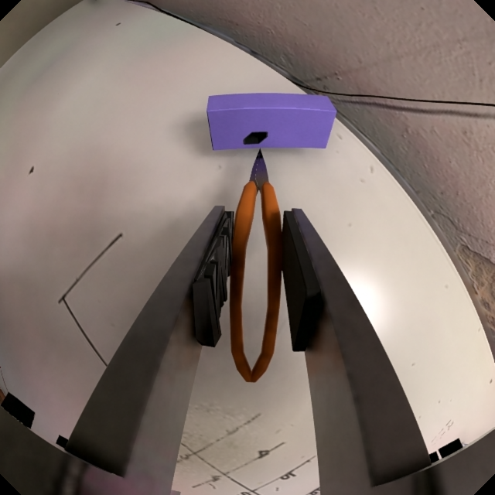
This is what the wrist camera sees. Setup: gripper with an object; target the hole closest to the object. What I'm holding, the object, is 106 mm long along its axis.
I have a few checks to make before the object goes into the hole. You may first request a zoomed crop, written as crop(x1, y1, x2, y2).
crop(210, 110, 310, 210)
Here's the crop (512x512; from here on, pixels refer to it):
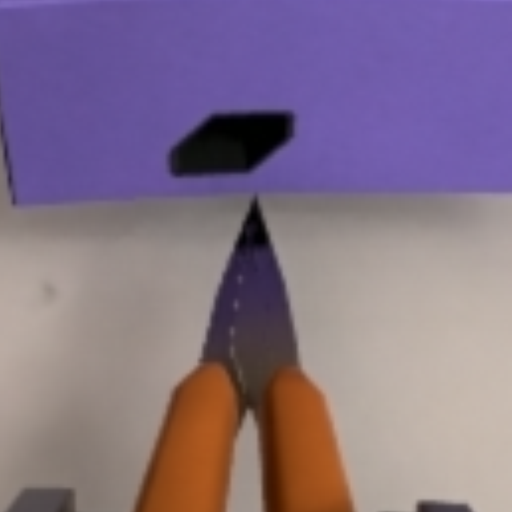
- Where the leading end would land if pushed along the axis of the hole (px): (252, 186)
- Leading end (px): (253, 196)
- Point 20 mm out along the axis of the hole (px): (249, 278)
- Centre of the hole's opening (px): (231, 144)
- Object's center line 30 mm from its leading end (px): (248, 419)
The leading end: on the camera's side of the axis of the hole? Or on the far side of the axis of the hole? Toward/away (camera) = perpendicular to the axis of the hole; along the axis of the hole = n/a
Far side
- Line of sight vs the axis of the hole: 38°
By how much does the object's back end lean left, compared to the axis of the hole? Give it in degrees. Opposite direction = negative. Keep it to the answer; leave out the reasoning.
6
